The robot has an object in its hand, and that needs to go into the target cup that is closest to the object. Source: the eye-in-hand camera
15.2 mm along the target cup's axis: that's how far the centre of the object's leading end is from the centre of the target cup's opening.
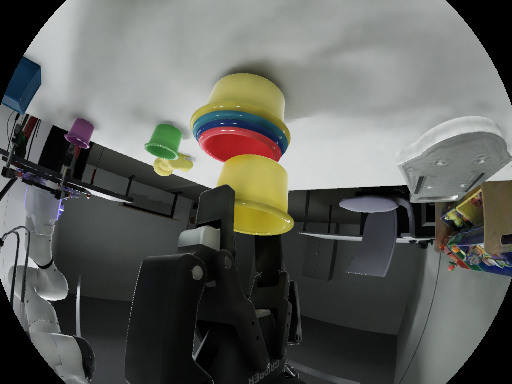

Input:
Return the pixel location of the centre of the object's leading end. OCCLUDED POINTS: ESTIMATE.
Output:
[255, 173]
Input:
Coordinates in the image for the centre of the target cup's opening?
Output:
[238, 153]
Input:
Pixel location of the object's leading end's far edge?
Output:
[251, 188]
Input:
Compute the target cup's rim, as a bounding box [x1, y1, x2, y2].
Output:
[204, 134, 273, 166]
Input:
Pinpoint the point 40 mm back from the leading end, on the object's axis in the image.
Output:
[246, 221]
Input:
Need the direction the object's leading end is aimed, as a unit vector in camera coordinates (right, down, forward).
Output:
[0.15, -0.87, 0.46]
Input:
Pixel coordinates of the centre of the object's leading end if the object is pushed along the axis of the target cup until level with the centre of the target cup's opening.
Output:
[258, 156]
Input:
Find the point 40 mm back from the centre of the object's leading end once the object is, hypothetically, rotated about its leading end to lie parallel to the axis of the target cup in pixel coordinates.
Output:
[246, 224]
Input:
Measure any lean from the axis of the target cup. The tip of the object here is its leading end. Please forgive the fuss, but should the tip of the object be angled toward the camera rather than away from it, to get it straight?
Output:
Yes
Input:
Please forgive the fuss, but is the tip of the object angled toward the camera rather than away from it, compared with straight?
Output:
No
